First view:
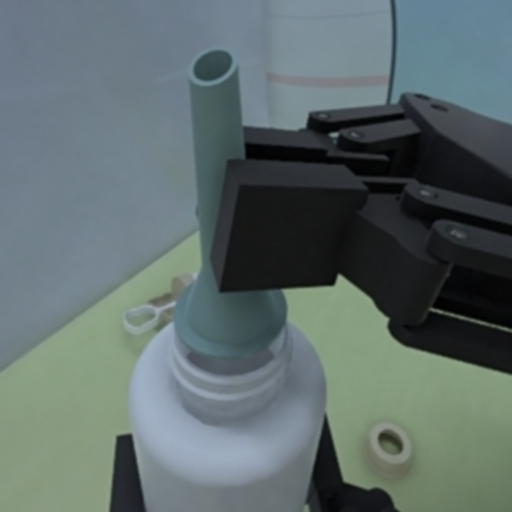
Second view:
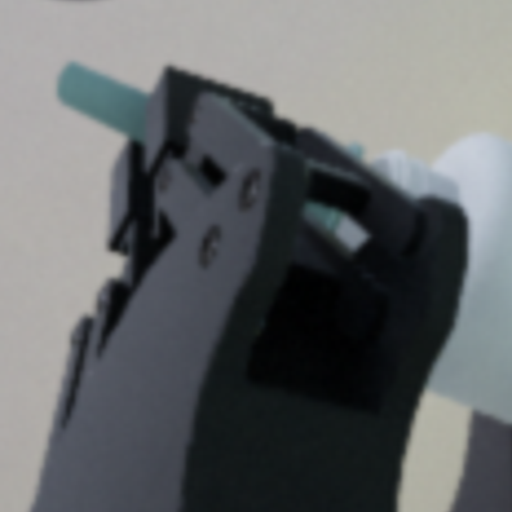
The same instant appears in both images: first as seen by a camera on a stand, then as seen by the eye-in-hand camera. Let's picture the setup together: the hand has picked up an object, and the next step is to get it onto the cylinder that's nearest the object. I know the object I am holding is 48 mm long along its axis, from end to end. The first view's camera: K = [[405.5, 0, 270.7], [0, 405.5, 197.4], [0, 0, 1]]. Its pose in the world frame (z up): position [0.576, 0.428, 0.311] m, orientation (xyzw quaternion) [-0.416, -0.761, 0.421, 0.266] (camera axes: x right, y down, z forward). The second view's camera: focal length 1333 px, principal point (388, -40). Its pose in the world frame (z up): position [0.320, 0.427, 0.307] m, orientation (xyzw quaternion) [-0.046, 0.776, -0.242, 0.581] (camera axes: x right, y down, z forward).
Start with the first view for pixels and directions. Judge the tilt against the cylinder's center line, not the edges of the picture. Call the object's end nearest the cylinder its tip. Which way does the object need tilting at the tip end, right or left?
Left
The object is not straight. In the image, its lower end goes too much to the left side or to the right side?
right
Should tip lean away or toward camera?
toward
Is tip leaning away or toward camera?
away
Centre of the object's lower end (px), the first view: (231, 311)
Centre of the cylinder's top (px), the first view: (231, 328)
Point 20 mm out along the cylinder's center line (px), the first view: (232, 247)
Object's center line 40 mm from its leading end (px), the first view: (216, 112)
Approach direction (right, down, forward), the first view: [-0.05, 0.86, 0.50]
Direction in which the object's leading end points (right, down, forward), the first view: [0.00, 0.85, 0.53]
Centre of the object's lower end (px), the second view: (333, 205)
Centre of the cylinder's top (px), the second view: (359, 217)
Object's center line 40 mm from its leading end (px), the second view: (106, 100)
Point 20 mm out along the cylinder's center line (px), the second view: (248, 168)
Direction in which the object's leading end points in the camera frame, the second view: [0.89, 0.44, 0.15]
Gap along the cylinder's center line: 4.7 mm
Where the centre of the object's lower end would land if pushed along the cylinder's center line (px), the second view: (359, 217)
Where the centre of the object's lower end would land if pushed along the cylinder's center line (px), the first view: (231, 328)
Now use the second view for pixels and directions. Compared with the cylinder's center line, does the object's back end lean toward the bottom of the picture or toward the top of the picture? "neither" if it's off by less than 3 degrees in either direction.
neither
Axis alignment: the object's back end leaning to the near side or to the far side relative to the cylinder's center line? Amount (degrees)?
Far side, 3 degrees
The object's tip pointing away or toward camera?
toward
